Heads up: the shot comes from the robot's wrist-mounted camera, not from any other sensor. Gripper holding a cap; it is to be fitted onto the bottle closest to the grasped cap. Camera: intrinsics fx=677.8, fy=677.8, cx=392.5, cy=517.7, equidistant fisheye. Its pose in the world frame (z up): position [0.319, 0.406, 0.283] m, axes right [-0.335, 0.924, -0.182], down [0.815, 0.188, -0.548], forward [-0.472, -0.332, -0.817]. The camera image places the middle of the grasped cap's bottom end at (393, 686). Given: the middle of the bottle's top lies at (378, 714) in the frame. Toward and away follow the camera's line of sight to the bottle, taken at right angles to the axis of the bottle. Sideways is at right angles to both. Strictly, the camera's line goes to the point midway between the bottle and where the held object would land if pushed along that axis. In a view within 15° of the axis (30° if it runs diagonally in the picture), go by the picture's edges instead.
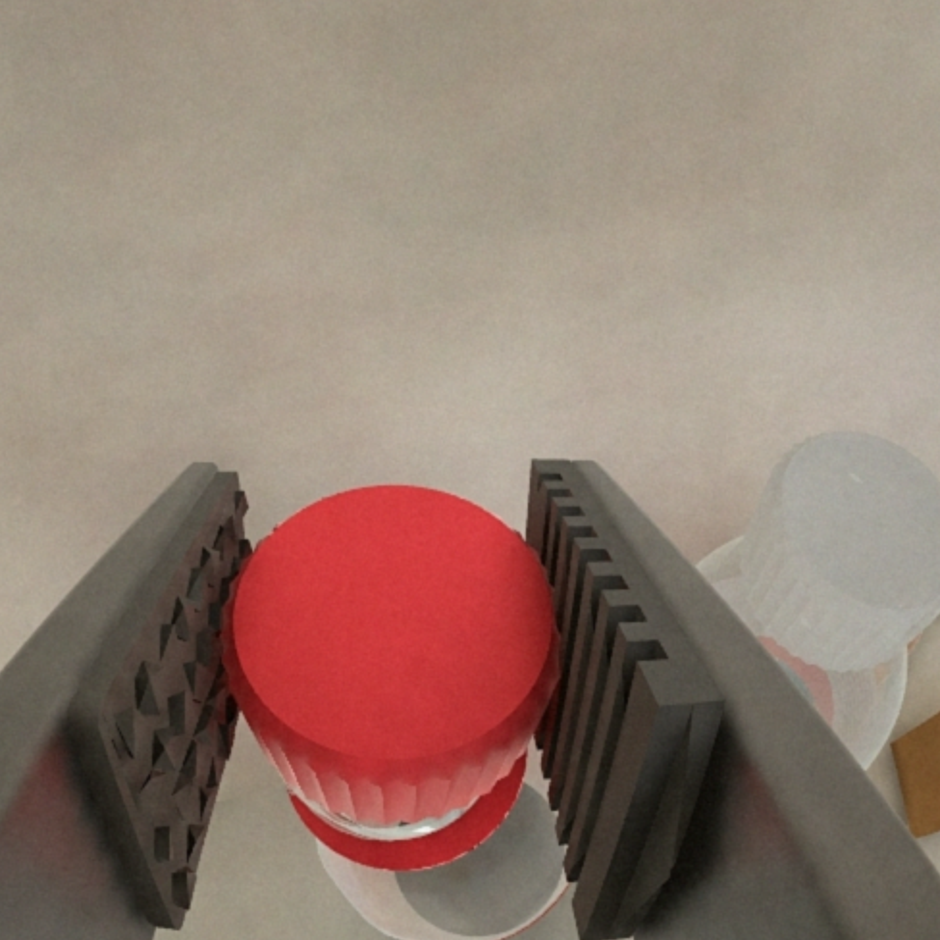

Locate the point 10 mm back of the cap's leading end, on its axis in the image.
(392, 641)
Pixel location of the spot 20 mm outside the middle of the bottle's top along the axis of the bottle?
(330, 643)
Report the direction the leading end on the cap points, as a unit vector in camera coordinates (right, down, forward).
[0.01, 0.63, 0.78]
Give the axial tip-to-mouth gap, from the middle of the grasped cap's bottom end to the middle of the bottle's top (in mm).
3.6 mm
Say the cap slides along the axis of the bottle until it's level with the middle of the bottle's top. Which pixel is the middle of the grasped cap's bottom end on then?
(399, 697)
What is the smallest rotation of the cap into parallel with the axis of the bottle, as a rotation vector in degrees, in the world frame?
[8, 8, 0]
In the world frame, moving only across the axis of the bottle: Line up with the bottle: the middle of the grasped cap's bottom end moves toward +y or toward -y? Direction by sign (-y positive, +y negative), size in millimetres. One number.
1.5
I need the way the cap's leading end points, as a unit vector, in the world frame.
[0.14, -0.13, -0.98]
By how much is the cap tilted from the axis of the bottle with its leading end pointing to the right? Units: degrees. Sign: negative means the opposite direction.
-11.1
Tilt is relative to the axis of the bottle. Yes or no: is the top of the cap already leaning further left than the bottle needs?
no
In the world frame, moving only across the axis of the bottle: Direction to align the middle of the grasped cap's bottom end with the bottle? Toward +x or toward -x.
+x
